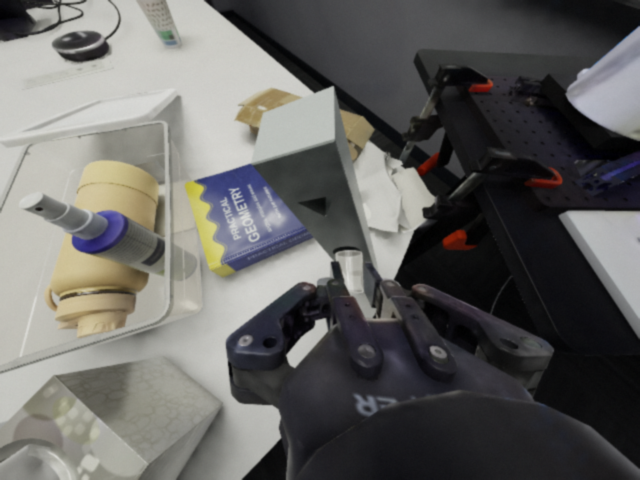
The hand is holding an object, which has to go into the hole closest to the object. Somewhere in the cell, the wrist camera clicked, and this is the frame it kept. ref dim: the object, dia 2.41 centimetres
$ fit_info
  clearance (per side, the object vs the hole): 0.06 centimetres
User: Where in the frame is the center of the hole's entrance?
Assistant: (346, 251)
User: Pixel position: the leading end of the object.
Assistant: (348, 253)
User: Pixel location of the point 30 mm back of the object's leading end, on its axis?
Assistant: (350, 287)
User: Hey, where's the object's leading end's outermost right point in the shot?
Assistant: (362, 253)
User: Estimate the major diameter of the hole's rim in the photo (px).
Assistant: 28 px
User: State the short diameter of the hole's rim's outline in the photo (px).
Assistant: 10 px
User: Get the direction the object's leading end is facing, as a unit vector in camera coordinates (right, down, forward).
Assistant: [0.01, -0.94, 0.33]
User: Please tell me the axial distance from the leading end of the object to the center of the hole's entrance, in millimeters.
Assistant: 2.0 mm
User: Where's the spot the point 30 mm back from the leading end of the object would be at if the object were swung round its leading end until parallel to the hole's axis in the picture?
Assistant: (350, 286)
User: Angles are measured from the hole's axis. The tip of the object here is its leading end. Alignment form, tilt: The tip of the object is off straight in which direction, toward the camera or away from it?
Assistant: The tip is off straight by 6° toward the camera.
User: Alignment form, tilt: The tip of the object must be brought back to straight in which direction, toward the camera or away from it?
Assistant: The tip must be brought back 6° away from the camera.
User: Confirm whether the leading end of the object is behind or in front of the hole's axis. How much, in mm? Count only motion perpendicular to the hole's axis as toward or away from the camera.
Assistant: Hard to tell from this view: somewhere between 7.0 mm in front and 4.0 mm behind. A closer look or another angle would help.
